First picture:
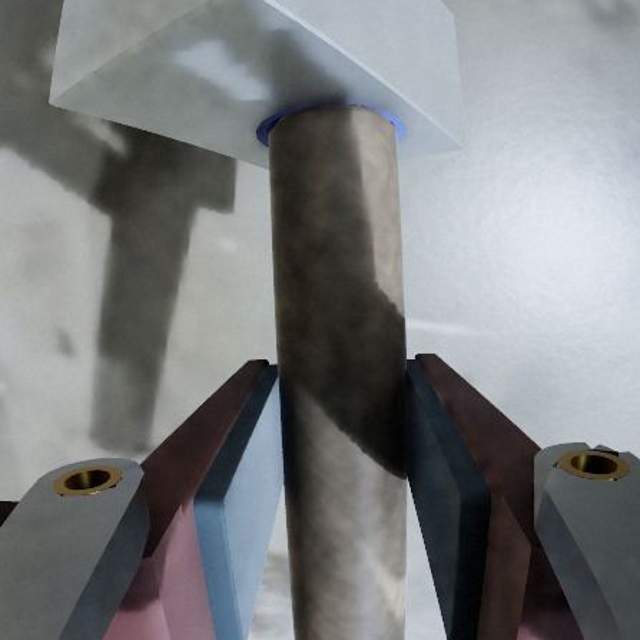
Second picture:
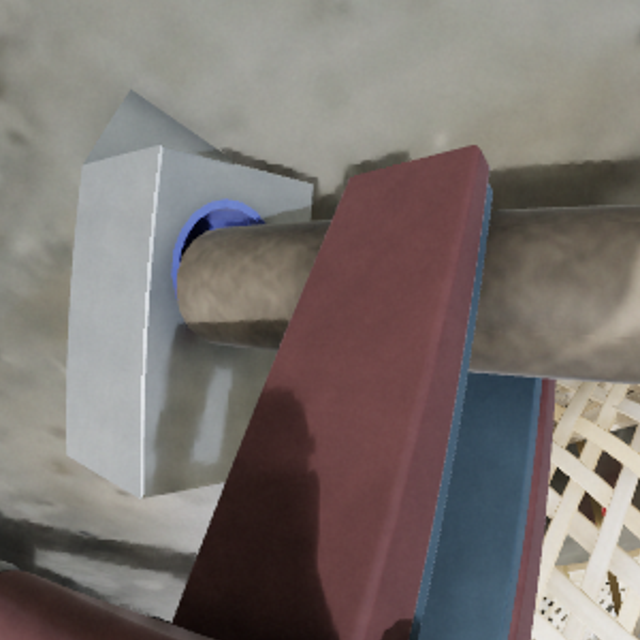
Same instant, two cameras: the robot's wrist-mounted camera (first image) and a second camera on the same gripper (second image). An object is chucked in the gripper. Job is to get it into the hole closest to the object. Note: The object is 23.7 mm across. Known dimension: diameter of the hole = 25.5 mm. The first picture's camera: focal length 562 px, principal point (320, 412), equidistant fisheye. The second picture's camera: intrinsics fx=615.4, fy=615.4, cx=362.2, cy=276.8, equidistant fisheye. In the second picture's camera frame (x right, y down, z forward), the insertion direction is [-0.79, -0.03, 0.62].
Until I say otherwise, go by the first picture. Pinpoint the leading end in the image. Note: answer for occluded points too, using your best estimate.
(331, 125)

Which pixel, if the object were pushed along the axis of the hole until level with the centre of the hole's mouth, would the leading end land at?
(331, 124)

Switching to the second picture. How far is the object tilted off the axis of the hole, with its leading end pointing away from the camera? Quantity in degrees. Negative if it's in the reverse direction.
0

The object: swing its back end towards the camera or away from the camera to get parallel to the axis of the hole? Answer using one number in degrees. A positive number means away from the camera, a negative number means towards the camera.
0

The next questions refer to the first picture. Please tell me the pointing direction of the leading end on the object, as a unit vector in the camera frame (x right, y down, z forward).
[-0.04, -0.99, -0.13]

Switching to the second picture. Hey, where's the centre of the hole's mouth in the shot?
(228, 268)

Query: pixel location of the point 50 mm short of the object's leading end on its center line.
(422, 290)

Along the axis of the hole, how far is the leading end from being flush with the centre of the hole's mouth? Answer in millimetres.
0 mm

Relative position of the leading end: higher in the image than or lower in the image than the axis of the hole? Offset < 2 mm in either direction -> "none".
Lower

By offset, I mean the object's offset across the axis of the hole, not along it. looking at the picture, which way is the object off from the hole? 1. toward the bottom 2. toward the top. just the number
1

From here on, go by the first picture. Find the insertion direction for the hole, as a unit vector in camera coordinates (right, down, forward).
[-0.02, -0.99, -0.11]

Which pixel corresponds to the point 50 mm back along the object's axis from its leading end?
(342, 389)

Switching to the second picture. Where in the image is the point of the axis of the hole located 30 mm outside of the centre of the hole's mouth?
(336, 271)

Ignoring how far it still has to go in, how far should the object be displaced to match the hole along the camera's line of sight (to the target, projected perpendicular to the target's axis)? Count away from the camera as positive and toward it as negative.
+3 mm

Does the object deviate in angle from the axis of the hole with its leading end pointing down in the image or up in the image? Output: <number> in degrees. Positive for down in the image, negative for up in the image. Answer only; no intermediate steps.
1

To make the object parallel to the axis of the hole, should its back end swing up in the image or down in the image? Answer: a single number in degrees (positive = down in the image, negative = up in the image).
1

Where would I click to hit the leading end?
(217, 286)

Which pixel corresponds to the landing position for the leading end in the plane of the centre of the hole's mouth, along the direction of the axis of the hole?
(216, 286)

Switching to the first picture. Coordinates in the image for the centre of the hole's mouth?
(330, 133)
